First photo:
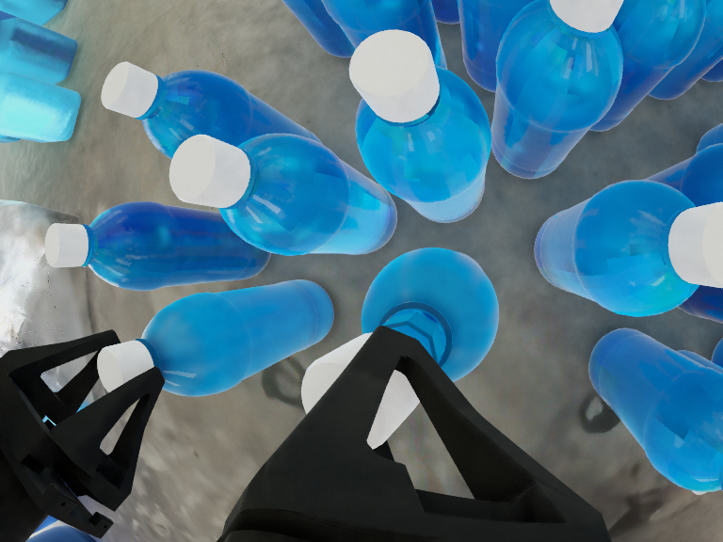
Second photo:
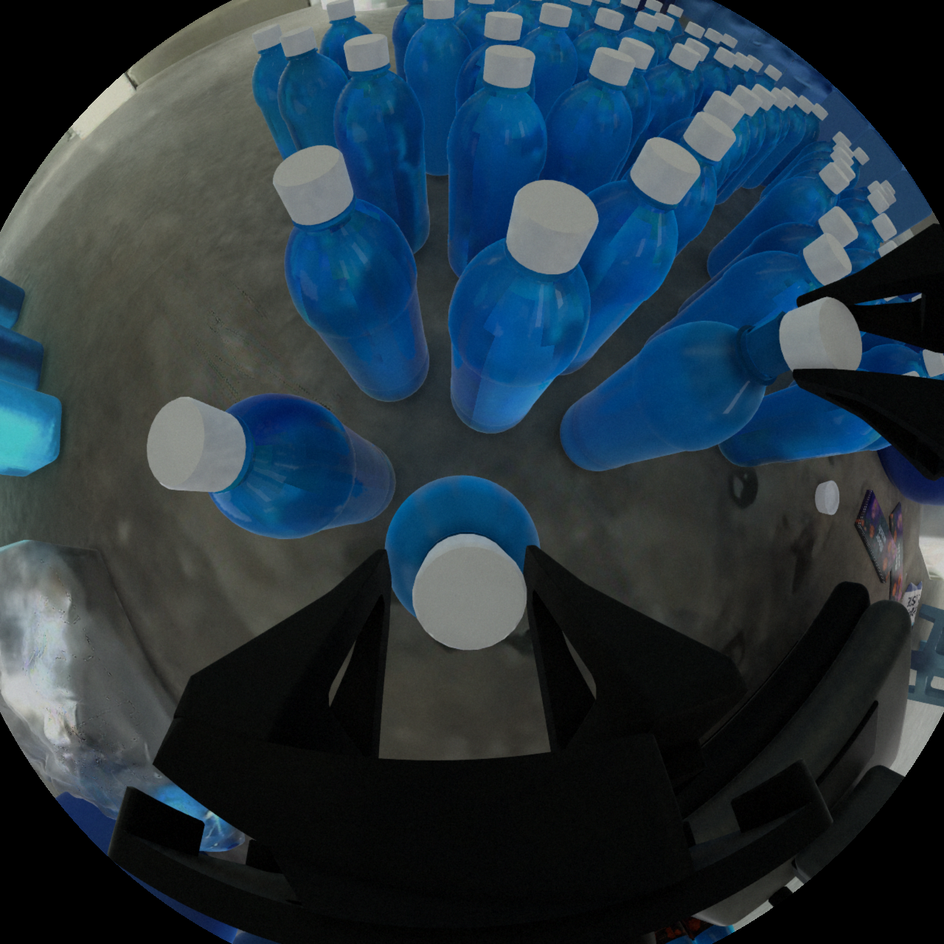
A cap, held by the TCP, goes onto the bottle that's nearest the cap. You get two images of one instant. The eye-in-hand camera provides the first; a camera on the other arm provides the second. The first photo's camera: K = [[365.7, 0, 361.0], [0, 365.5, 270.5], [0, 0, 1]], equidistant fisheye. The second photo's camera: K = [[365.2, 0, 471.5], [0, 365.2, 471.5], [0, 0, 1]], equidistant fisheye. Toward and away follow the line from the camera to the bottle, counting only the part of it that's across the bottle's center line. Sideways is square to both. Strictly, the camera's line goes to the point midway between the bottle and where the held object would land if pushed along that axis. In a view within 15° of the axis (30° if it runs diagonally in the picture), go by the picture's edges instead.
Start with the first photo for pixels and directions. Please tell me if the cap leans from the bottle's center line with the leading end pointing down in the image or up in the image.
Up
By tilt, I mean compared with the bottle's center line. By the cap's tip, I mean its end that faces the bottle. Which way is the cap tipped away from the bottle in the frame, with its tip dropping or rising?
rising
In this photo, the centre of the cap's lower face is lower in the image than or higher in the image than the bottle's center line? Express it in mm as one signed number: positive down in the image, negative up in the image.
5.3
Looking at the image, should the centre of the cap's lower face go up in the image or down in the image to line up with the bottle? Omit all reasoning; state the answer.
Up
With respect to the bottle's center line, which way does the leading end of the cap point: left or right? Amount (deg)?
Right, 14°
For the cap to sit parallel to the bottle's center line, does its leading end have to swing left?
Yes
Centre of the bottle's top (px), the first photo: [401, 356]
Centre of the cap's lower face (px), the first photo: [381, 376]
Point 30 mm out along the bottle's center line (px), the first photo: [379, 386]
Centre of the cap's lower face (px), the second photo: [804, 345]
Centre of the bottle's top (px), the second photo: [793, 337]
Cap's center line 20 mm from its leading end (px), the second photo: [835, 337]
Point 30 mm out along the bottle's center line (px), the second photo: [841, 312]
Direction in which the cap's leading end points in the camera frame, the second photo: [0.13, -0.12, 0.98]
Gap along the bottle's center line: 7.0 mm
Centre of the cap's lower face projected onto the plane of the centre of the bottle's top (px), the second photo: [793, 350]
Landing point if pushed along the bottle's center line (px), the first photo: [386, 370]
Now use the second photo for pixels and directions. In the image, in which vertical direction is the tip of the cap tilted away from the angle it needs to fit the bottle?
Up
